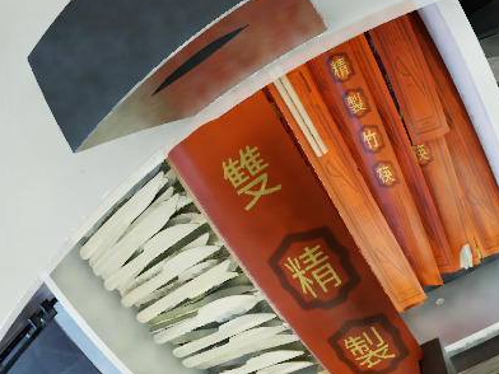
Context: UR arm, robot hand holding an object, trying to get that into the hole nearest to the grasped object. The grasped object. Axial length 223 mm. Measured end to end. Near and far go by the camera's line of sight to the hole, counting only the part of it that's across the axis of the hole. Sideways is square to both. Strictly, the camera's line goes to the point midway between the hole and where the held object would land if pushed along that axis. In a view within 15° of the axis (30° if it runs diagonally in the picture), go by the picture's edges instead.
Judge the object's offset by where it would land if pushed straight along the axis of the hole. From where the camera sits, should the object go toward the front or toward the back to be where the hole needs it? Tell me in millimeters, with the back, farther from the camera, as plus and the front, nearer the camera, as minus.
+3.3 mm
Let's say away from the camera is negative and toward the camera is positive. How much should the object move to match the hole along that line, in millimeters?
-3.3 mm
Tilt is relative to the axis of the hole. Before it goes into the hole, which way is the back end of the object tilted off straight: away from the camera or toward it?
The back end is tilted 2.8° toward the camera.
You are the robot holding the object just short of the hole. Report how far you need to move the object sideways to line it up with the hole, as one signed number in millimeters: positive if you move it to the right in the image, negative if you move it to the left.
+4.6 mm
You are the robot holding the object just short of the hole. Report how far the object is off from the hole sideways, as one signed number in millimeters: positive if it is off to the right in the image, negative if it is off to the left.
-4.6 mm
